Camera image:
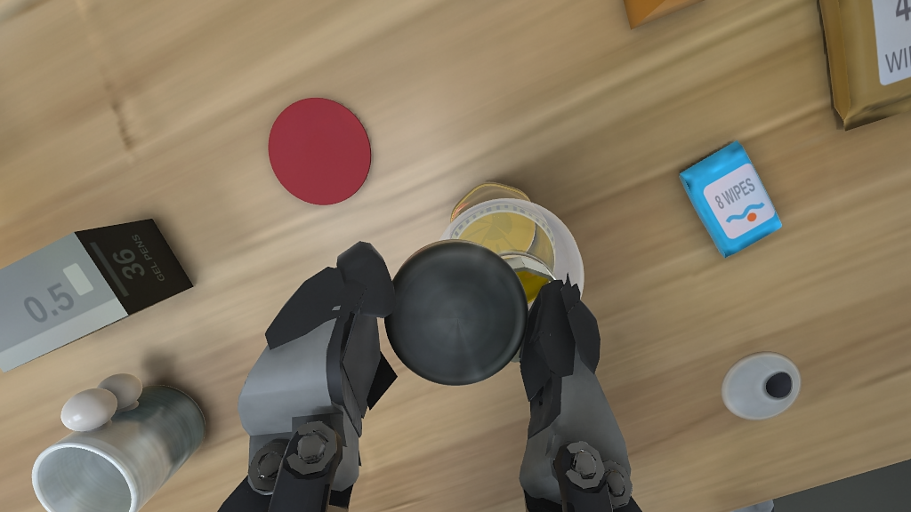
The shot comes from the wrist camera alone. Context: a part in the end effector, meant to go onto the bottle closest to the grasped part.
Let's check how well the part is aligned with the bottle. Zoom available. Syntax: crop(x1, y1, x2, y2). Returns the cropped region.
crop(250, 140, 590, 480)
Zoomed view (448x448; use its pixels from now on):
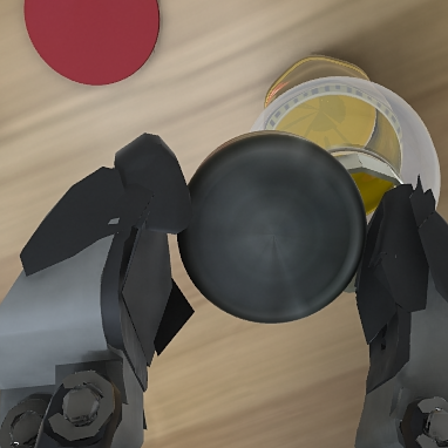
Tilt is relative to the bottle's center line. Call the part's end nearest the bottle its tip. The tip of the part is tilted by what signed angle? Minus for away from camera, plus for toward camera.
-8°
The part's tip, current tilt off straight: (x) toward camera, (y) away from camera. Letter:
y
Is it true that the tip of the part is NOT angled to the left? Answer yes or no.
no
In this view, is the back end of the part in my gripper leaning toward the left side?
No
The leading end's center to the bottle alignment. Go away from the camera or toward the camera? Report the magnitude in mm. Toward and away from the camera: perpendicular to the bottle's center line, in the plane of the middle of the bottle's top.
Away, 10.3 mm
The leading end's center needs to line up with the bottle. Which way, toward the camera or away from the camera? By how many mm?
Away, 10.3 mm
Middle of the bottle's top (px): (355, 231)
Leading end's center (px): (269, 214)
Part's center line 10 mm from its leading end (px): (271, 224)
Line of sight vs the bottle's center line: 22°
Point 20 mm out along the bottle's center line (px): (364, 264)
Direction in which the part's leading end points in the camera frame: [-0.05, -0.09, 1.00]
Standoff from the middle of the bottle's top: 10.7 mm
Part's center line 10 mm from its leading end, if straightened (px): (266, 230)
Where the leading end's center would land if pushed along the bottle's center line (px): (271, 200)
